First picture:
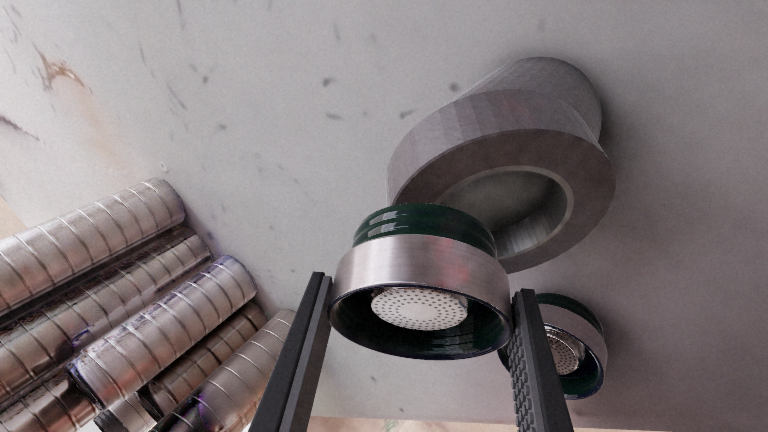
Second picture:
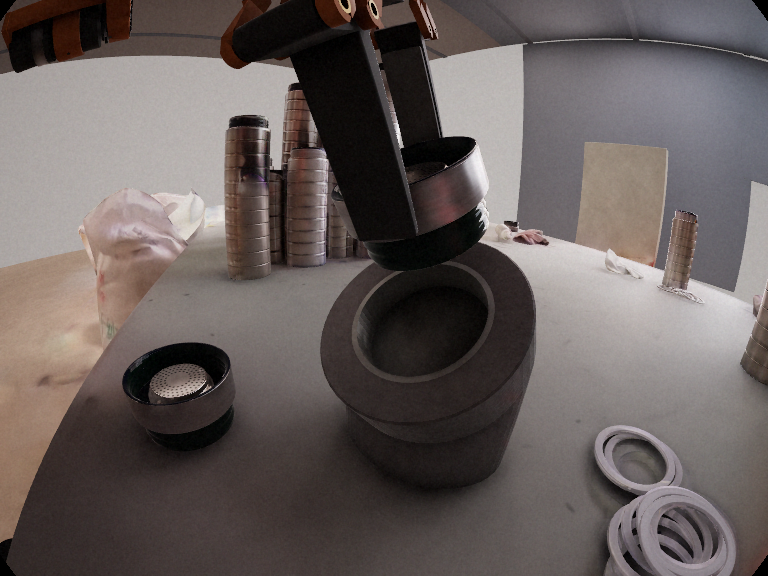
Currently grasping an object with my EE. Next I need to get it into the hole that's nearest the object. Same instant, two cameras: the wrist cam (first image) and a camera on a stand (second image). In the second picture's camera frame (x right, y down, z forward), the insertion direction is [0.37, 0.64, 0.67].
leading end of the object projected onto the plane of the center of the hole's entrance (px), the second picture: [437, 256]
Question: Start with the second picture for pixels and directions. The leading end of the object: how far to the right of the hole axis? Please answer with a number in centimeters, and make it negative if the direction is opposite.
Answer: 1.8
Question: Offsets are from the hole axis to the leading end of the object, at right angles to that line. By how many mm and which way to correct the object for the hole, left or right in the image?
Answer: 18 mm left
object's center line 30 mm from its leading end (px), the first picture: [418, 311]
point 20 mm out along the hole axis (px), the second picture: [404, 284]
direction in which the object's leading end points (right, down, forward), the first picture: [0.12, -0.79, 0.61]
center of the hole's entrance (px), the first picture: [497, 219]
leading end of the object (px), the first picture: [423, 246]
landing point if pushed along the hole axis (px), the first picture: [419, 219]
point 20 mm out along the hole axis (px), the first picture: [508, 255]
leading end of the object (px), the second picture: [428, 233]
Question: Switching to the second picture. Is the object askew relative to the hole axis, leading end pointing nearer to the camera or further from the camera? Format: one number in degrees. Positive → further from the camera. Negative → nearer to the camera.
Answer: -10
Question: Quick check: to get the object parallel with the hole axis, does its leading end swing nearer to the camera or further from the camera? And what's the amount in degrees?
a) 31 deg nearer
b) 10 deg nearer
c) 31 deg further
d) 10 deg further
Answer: d
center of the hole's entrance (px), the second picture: [419, 314]
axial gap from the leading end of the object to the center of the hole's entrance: 1.5 cm
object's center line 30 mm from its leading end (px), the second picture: [407, 177]
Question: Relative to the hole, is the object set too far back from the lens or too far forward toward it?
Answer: Too far back from the lens, 32 mm.
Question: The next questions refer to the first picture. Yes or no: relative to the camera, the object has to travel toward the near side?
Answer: No
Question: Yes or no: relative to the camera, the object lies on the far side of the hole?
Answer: No
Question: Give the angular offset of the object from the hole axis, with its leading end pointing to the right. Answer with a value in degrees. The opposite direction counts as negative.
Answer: 10
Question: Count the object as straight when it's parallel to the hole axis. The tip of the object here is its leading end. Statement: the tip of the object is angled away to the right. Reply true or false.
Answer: true
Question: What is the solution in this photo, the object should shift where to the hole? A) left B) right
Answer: B
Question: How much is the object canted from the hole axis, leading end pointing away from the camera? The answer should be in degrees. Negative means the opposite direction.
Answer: -1
